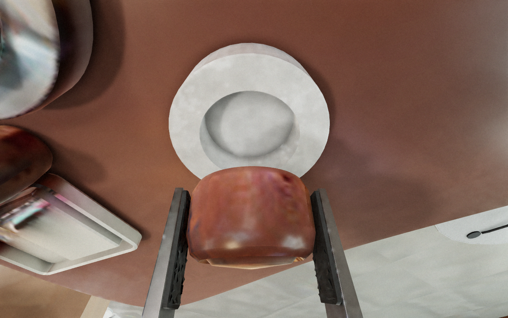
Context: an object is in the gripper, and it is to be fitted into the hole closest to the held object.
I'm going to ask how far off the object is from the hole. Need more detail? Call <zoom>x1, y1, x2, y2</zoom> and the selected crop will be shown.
<zoom>60, 18, 360, 318</zoom>
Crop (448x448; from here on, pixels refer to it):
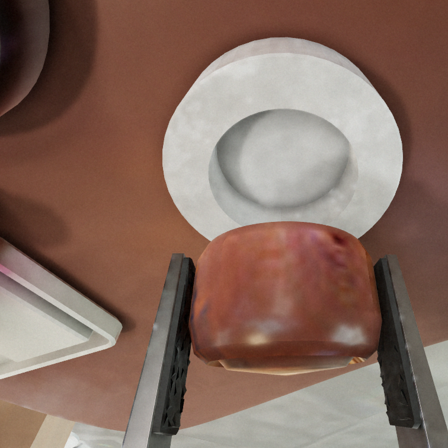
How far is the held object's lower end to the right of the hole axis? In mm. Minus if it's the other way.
-0.1
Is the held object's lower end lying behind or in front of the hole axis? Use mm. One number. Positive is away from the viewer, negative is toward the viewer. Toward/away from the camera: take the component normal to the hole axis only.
9.7
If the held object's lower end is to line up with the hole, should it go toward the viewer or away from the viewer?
Toward
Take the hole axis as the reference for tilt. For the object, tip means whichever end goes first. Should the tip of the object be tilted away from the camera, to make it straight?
Yes
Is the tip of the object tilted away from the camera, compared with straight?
No
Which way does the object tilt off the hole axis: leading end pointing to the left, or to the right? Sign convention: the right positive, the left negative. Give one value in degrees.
0
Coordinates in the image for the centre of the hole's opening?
(283, 181)
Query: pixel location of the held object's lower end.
(284, 257)
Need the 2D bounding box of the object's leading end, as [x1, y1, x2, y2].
[203, 220, 364, 281]
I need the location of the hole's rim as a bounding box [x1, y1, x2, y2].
[208, 108, 358, 236]
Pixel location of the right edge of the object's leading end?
(363, 255)
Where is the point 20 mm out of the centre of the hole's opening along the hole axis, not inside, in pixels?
(284, 206)
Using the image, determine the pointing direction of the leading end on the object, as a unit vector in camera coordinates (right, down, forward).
[-0.02, -0.87, 0.50]
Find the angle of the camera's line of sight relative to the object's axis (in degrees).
69°
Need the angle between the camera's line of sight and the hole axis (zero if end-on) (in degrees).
33°
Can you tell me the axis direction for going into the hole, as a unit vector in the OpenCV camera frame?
[-0.02, -0.62, 0.79]
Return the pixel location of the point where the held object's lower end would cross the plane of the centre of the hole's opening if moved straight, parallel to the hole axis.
(283, 198)
